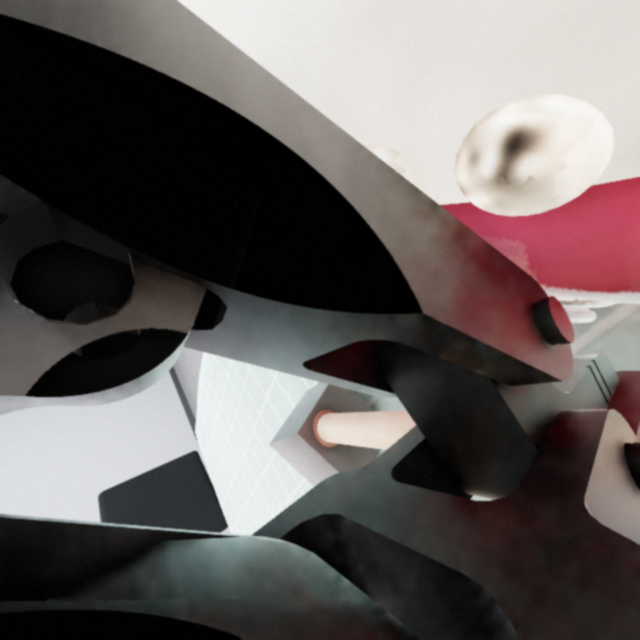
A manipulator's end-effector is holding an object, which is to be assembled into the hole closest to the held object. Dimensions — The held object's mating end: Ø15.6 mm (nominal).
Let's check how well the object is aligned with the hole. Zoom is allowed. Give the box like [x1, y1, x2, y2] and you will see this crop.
[250, 370, 350, 470]
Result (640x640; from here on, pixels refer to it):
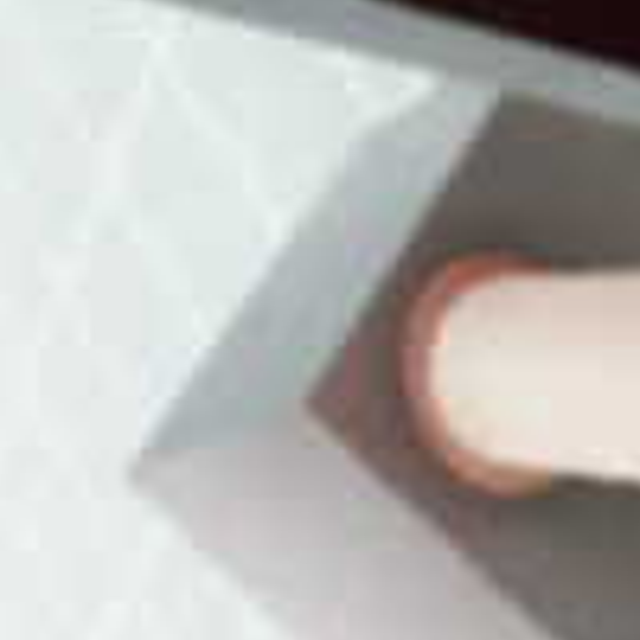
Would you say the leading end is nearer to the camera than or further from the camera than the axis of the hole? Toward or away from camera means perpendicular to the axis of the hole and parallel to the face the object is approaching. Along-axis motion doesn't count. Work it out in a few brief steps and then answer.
Leading end at (488, 367), hole at (501, 370)
Gap along the axis ≈ 2.0 mm
Pushed straight in, it lands at (477, 372)
Its miss has a component of 23.7 px nearer to the camera
Scale that way ≈ 8.82 px/mm
Offset = 23.7 / 8.82 = 2.7 mm
Final answer: nearer
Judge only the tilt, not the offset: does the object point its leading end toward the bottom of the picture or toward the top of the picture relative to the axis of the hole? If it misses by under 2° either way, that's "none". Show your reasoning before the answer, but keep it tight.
Leading end at (488, 367)
10 mm back along its center line: (548, 370)
If it were straight, that would be at (549, 345)
The difference has a component of 23.1 px toward the bottom of the picture
At about 12.24 px/mm, that's 23.1 / 12.24 = 1.9 mm
Its rear end leans asin(1.9 / 10) = 11° that way, so its leading end points toward the top of the picture
Final answer: up
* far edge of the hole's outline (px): (568, 345)
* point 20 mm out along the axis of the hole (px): (627, 324)
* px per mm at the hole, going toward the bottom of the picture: 11.4
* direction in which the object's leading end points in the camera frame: [-0.51, 0.31, 0.80]
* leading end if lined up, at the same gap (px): (512, 365)
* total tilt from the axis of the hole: 12°
